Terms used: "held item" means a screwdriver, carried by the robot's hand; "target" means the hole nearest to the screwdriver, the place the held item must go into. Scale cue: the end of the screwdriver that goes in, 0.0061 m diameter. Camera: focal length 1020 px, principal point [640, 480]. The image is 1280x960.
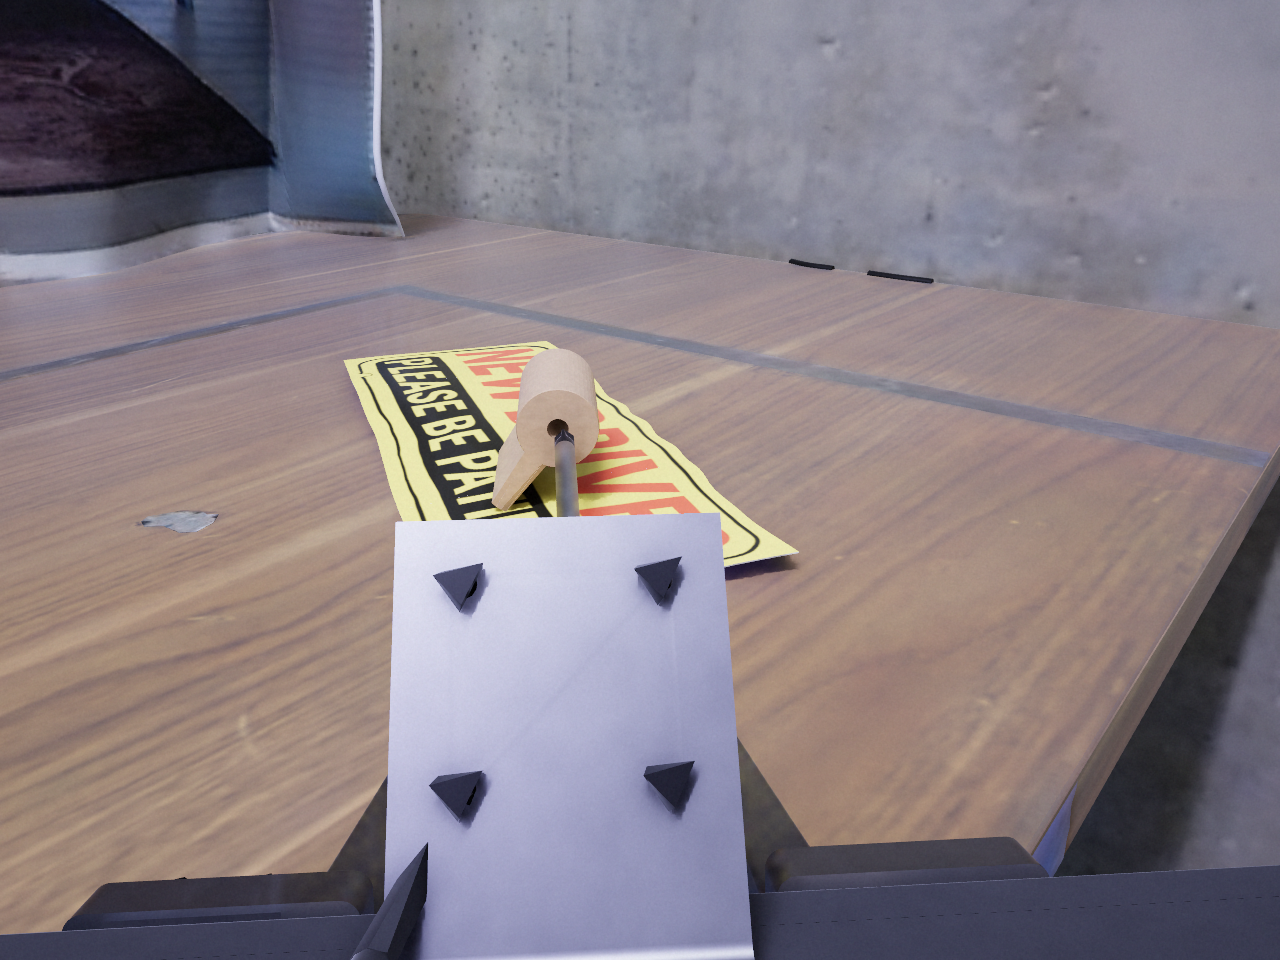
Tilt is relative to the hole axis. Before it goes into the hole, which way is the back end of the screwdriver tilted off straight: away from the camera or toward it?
The back end is tilted 3° away from the camera.
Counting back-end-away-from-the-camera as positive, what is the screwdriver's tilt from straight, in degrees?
3 degrees
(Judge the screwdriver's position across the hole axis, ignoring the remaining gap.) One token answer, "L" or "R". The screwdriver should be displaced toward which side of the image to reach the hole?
L
